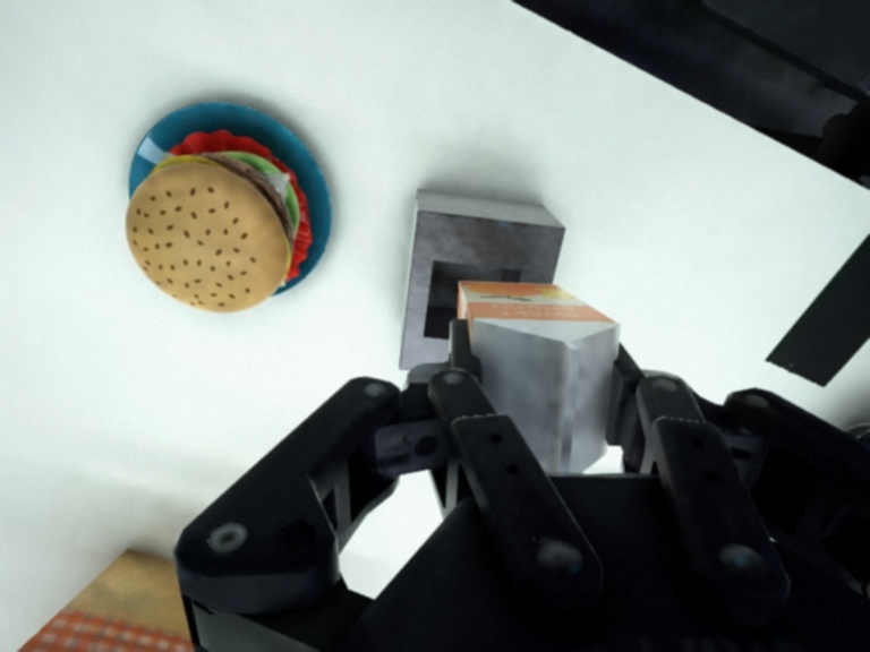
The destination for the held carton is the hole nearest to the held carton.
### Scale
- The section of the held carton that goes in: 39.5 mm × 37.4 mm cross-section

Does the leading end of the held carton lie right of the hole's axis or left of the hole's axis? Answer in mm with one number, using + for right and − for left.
11.3

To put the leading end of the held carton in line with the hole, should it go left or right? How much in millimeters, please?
11.3 mm left

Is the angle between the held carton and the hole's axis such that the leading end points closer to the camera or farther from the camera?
farther

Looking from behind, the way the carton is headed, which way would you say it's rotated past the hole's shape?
Counterclockwise.

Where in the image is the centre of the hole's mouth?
(471, 304)

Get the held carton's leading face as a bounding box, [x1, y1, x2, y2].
[455, 280, 555, 371]

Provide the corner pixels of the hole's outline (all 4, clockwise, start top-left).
(433, 260), (522, 270), (506, 345), (422, 337)

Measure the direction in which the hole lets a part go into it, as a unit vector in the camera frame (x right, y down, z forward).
[-0.04, -0.43, 0.90]

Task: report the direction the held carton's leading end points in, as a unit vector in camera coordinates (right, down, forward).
[0.00, -0.21, 0.98]

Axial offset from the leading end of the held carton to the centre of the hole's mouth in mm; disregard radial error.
32.7 mm

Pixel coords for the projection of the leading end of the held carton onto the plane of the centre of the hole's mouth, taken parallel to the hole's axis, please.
(493, 296)

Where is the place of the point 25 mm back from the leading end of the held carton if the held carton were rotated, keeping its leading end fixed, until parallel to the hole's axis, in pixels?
(515, 356)

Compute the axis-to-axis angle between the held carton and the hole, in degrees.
14
